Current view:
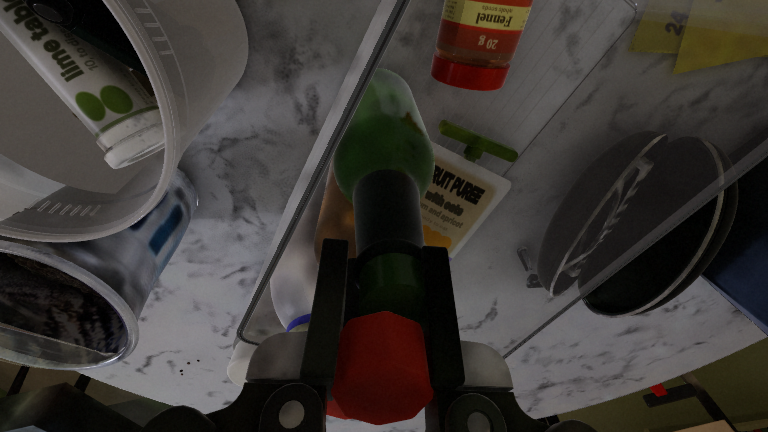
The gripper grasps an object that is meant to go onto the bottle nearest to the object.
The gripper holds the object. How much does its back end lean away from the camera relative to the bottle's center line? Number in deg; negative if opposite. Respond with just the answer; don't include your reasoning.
-6

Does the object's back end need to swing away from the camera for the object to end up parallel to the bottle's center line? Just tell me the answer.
yes

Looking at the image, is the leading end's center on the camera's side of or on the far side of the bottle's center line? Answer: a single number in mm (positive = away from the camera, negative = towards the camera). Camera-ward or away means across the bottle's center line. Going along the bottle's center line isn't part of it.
5.0

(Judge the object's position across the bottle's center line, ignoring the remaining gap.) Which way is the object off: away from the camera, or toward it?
away

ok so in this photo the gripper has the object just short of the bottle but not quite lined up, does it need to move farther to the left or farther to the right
farther to the right

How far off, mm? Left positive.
4.6 mm
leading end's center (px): (381, 344)
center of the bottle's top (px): (396, 309)
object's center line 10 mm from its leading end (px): (382, 379)
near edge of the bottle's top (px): (395, 283)
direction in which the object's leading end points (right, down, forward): [-0.03, -0.48, 0.87]
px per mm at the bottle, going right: 3.7
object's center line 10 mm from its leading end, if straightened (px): (382, 381)
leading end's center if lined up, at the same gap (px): (397, 332)
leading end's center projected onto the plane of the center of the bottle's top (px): (380, 322)
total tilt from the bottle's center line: 6°
